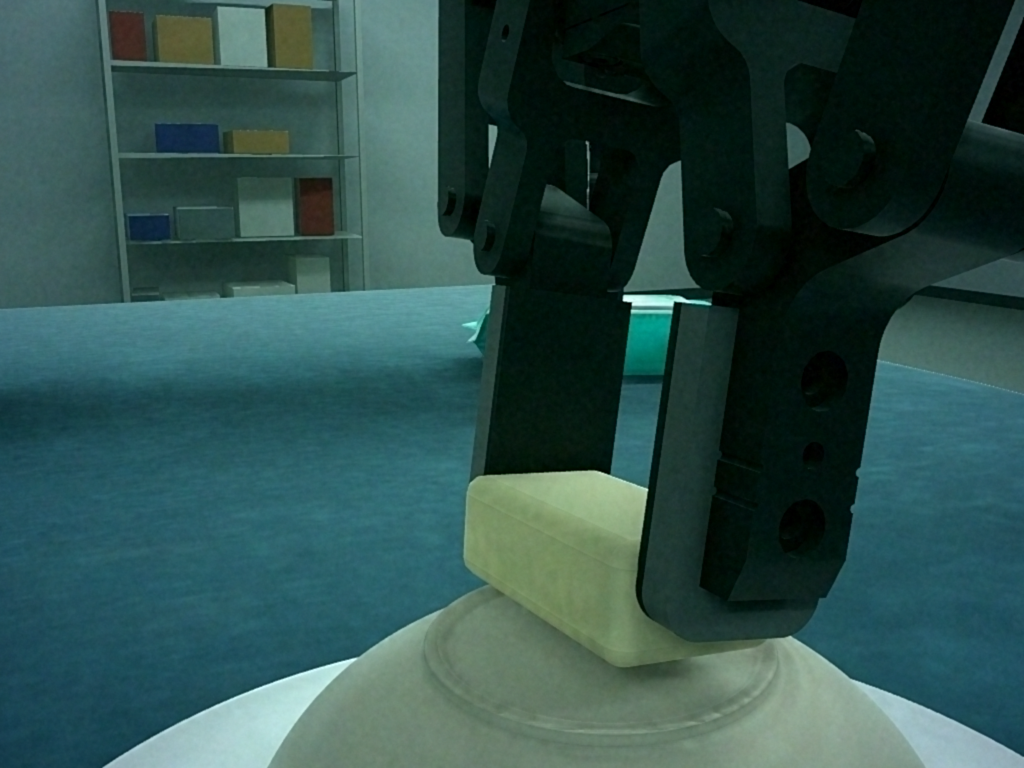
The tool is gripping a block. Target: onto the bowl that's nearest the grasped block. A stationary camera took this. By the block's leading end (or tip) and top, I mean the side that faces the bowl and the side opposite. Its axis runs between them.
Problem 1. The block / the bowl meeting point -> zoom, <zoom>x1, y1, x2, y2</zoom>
<zoom>250, 138, 880, 768</zoom>
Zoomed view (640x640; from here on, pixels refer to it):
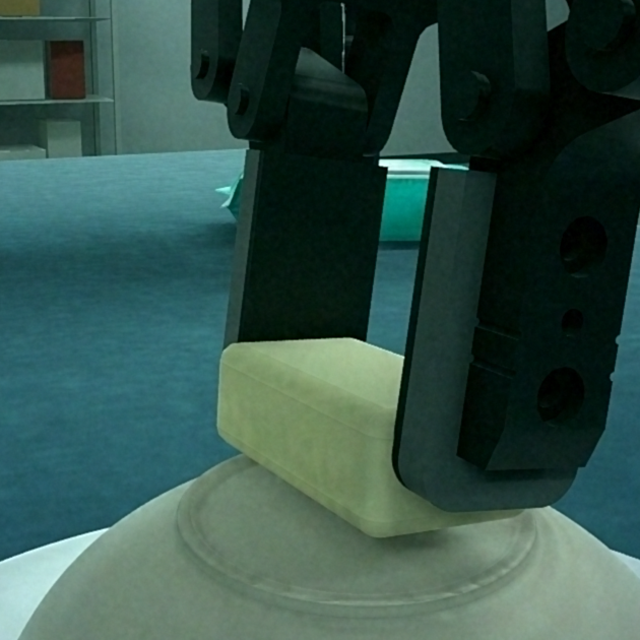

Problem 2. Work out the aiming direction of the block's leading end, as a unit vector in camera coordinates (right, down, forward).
[-0.06, 0.99, 0.11]

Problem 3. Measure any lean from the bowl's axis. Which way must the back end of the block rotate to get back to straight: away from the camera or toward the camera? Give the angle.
Toward the camera, 6°

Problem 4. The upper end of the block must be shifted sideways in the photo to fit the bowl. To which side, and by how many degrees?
Left, 3°

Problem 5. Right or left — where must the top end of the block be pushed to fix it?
It must be pushed to the left.

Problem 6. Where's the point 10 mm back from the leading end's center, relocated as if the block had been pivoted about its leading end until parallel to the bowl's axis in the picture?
(359, 408)

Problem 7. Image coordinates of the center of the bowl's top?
(354, 512)

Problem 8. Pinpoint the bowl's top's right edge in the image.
(538, 519)

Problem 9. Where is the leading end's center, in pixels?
(358, 476)

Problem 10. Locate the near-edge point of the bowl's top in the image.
(352, 613)

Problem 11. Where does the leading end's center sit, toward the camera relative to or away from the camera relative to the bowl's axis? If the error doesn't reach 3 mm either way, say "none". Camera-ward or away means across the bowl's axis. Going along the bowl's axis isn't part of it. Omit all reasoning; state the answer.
none

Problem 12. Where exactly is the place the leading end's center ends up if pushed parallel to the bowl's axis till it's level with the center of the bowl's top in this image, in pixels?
(357, 512)

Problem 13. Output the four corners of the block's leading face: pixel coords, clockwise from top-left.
(212, 440), (345, 426), (533, 520), (375, 549)

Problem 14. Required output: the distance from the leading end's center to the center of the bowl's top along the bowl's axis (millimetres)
5

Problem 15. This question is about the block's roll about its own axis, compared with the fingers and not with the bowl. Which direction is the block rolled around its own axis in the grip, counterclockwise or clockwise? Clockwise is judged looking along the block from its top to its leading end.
Counterclockwise

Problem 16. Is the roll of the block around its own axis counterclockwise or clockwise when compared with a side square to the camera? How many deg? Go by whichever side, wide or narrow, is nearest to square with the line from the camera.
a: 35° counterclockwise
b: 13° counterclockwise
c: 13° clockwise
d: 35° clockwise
a
